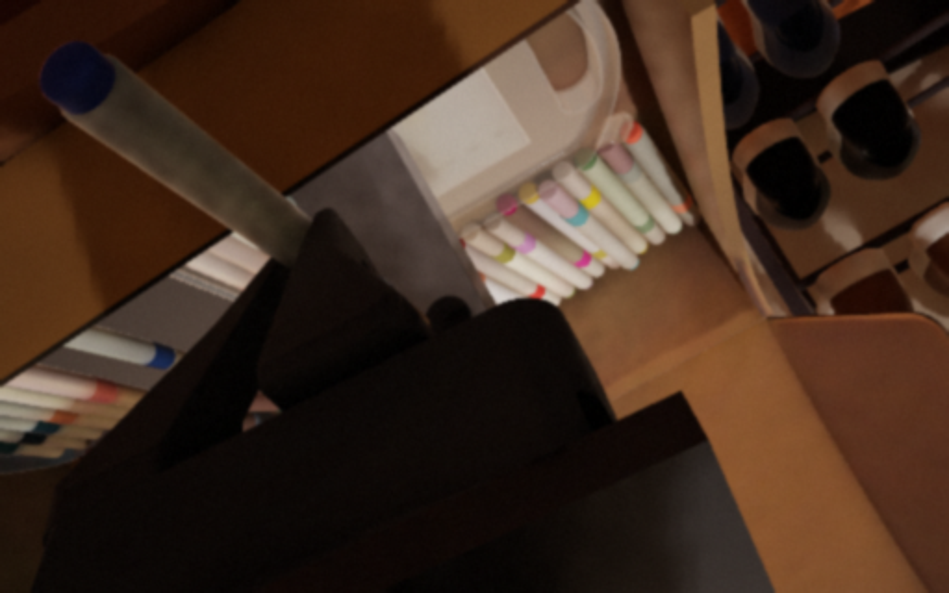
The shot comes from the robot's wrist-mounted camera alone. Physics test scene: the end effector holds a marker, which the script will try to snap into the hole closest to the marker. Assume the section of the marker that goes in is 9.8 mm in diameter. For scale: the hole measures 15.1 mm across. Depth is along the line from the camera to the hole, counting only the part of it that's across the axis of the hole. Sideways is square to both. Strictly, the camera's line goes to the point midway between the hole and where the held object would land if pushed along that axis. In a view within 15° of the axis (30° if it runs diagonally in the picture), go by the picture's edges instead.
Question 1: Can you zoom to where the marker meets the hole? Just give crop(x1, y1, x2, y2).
crop(360, 240, 550, 430)
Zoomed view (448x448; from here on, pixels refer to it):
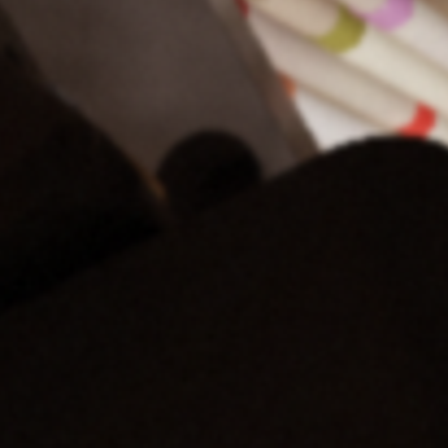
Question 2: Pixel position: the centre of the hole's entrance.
(206, 187)
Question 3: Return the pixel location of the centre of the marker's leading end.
(130, 211)
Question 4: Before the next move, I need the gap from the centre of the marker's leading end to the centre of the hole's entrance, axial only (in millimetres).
20
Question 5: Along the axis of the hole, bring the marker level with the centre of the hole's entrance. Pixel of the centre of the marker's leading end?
(198, 246)
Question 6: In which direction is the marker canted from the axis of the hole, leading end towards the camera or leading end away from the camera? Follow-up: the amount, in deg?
Hard to tell from this view: somewhere between 22° towards and 8° away. A closer look or another angle would help.
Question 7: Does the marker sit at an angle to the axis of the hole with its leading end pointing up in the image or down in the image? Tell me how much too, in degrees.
Hard to tell from this view: probably between 2° up and 27° down. A closer look or another angle would help.
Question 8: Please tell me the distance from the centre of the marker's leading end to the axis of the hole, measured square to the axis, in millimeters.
7
